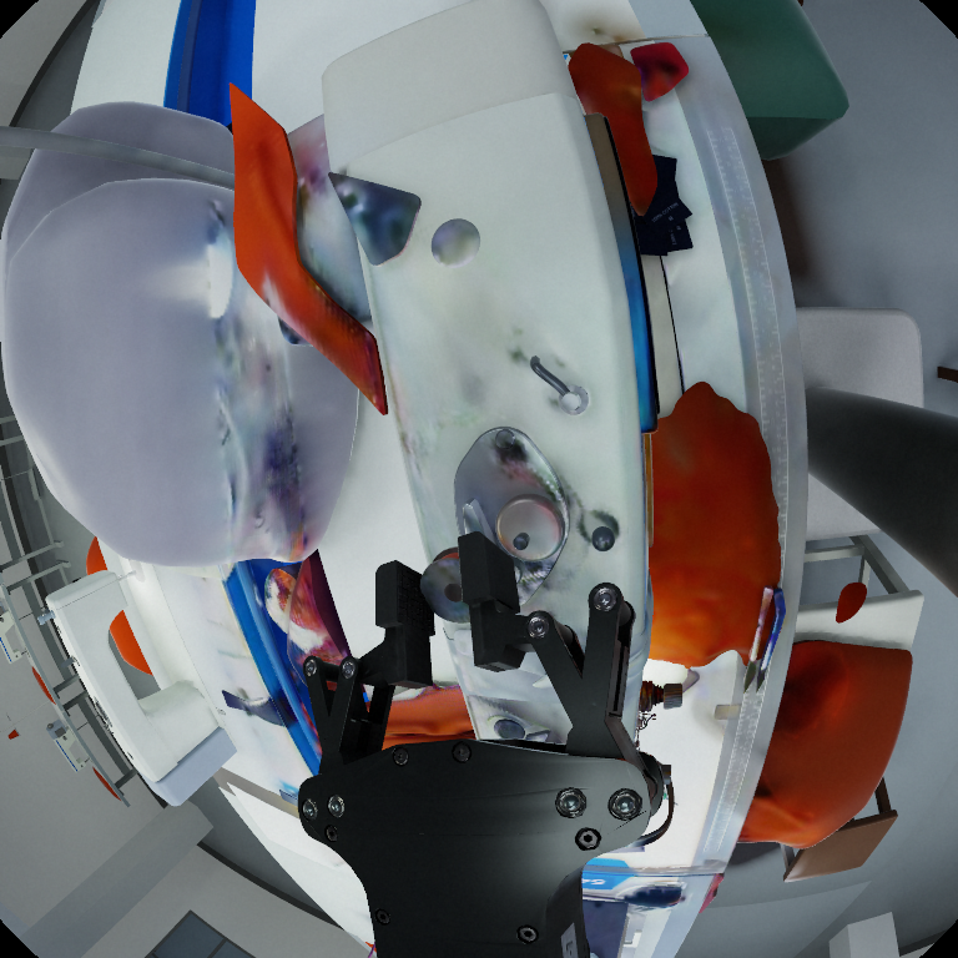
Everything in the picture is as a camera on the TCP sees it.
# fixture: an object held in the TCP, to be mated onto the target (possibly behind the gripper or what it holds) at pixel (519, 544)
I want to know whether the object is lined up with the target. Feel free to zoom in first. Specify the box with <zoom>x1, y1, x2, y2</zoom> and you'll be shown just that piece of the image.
<zoom>390, 470, 560, 640</zoom>
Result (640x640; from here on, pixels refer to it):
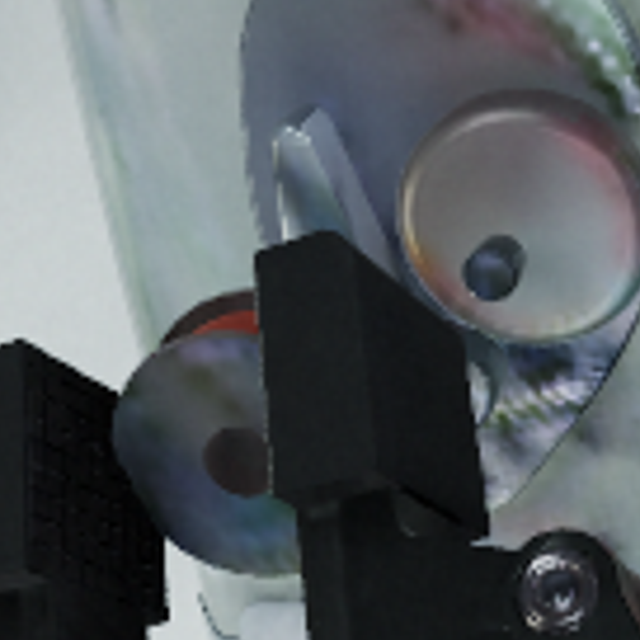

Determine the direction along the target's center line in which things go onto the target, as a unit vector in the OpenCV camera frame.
[0.32, -0.26, 0.91]

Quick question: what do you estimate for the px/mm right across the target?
10.1

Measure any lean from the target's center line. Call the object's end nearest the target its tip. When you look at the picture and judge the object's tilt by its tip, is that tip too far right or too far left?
The tip is too far left.

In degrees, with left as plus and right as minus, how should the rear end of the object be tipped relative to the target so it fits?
+4.4°

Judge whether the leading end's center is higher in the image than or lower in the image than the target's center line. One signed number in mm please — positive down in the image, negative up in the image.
-2.2

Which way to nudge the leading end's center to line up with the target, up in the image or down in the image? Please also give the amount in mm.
2.2 mm down

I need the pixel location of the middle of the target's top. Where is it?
[488, 278]

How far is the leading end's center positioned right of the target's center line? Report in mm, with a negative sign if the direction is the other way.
-8.4

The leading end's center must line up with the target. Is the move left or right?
right

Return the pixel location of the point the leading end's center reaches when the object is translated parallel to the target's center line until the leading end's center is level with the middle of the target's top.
[404, 246]

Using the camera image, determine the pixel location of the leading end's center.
[278, 408]
